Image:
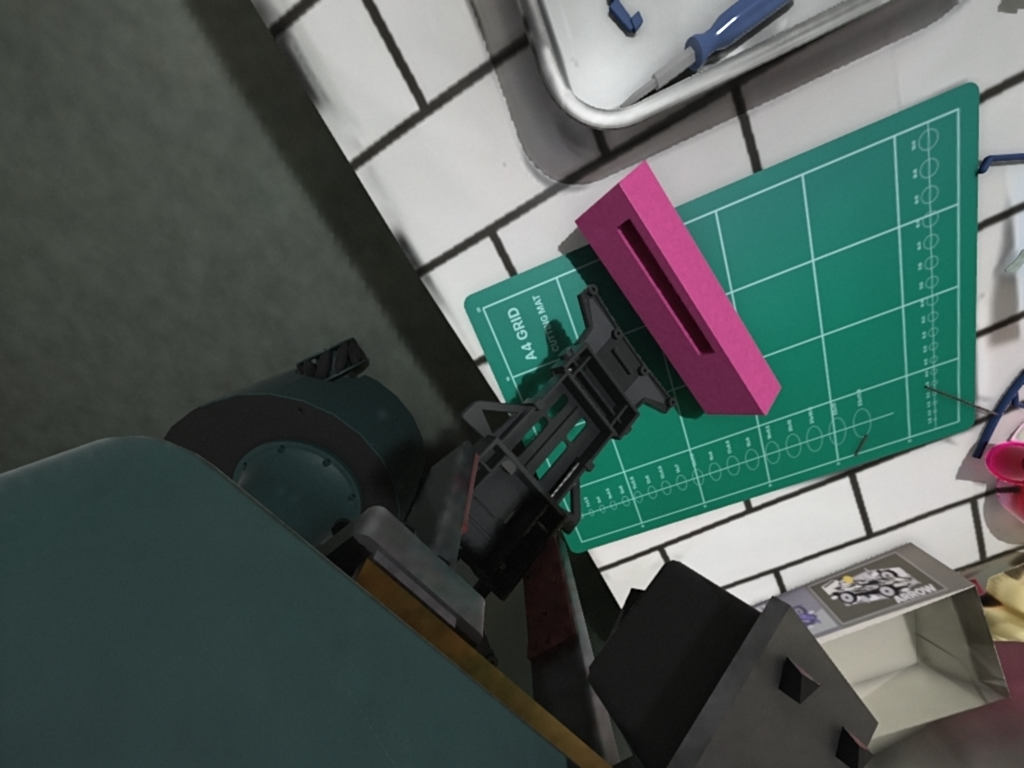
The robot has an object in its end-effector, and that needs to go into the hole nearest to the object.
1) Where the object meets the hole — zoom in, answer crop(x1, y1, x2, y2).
crop(360, 110, 900, 650)
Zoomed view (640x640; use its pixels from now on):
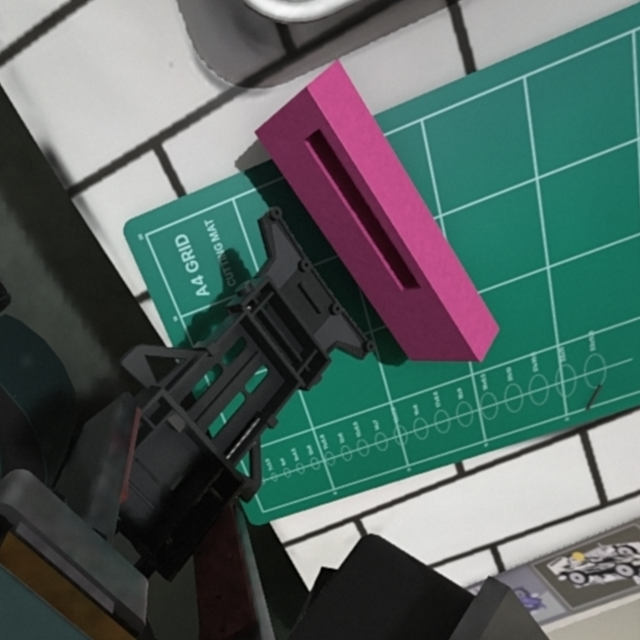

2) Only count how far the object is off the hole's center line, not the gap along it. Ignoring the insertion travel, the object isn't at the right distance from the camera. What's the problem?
It's too far from the camera.

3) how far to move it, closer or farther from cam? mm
closer, 14.1 mm

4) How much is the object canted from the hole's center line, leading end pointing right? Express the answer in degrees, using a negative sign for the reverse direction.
1

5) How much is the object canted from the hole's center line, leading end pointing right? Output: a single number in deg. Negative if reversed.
1

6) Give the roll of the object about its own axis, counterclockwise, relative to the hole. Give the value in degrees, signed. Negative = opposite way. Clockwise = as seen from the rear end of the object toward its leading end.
1

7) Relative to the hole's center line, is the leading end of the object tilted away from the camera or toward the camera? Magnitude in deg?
0°

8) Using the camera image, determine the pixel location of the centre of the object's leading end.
(324, 280)

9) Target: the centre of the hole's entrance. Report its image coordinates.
(364, 216)

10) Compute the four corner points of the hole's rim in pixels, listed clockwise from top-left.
(302, 140), (319, 128), (421, 288), (401, 291)

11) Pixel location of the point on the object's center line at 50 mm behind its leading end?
(254, 359)

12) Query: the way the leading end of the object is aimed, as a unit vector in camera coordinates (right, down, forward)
[0.67, -0.66, 0.35]

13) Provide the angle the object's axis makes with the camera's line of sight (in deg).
51°

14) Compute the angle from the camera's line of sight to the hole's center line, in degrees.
42°

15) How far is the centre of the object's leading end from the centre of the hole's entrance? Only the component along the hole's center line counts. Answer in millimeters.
27.5 mm

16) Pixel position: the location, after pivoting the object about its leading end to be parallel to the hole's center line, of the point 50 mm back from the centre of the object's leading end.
(257, 361)

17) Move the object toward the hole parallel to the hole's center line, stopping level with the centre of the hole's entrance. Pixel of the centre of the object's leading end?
(356, 242)
